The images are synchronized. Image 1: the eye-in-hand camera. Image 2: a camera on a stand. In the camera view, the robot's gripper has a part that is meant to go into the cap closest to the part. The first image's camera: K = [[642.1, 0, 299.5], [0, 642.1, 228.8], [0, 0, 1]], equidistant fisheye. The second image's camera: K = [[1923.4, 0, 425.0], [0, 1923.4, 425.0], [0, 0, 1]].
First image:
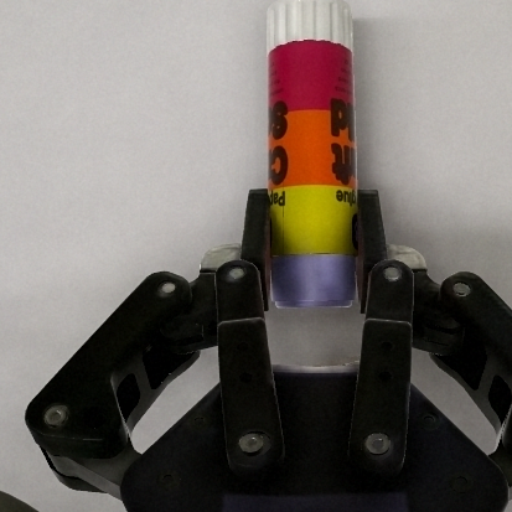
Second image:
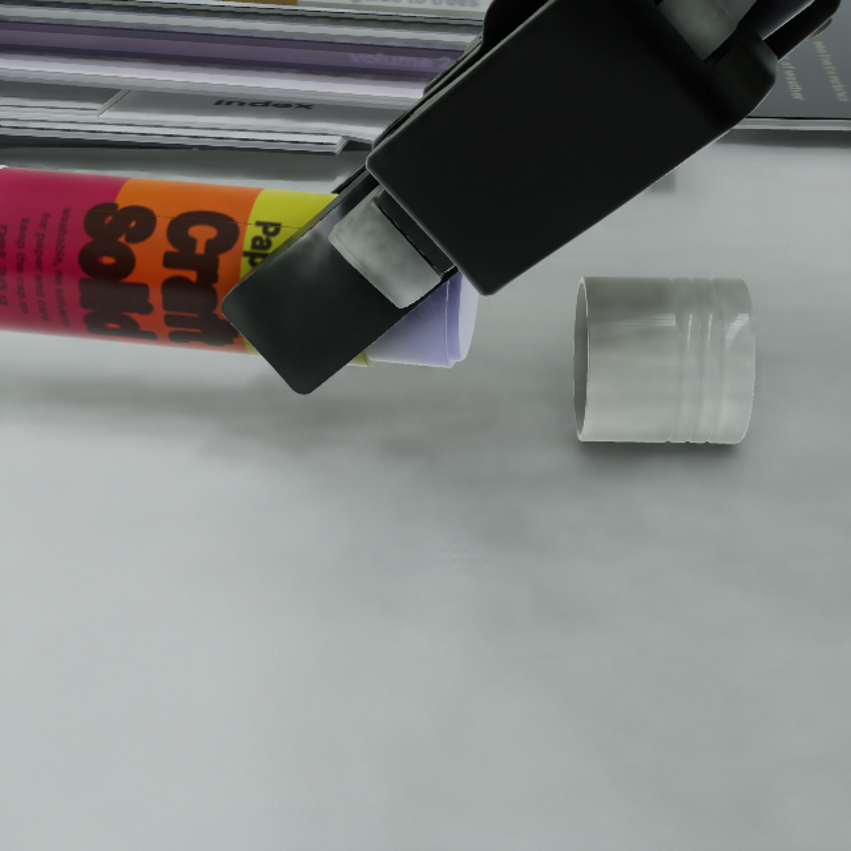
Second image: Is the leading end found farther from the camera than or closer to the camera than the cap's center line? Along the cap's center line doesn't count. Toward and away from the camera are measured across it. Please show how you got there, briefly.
The second image: leading end at x=470, y=291, cap at x=580, y=358
The first image: leading end at x=313, y=307, cap at x=336, y=362
Let g be the gap along the axis, d the offset away from the second image's camera, and s the offset downward in the second image
s ≈ -11.6 mm
In the second image it looks 18.9 mm out along the axis: 1.0 g + 0.09 d = 18.9
In the first image it looks -3.6 mm across the axis (right is positive): 0.93 d - 0.36 s = -3.6
Solving: g = 19.7 mm, d = -8.4 mm
Answer: closer
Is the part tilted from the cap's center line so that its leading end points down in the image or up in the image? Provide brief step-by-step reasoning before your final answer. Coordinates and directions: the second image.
Leading end at x=470, y=291
50 mm back along its center line: x=188, y=265
If it were straight, that would be at x=177, y=288
The difference has a component of 24.0 px up in the image
At about 5.79 px/mm, that's 24.0 / 5.79 = 4.1 mm
Its rear end leans asin(4.1 / 50) = 5° that way, so its leading end points down in the image
Answer: down
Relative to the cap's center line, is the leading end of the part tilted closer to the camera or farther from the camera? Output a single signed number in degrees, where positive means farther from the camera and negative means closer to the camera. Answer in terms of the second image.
-10
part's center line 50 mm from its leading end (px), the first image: x=311, y=153
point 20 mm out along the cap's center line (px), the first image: x=325, y=305
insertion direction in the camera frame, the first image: [0.20, 0.97, -0.14]
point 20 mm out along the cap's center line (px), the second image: x=466, y=357
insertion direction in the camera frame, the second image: [1.00, 0.01, 0.01]
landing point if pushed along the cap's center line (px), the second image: x=585, y=292
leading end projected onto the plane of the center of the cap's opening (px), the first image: x=326, y=367
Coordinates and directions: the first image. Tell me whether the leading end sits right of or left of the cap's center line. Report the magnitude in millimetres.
left, 3.7 mm
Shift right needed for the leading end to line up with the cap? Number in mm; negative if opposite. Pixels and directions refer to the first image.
3.7
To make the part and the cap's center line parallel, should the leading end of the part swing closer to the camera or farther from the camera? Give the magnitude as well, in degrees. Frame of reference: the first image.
closer, 1°
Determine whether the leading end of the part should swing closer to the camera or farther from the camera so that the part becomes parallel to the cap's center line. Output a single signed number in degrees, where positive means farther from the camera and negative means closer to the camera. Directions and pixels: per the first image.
-1
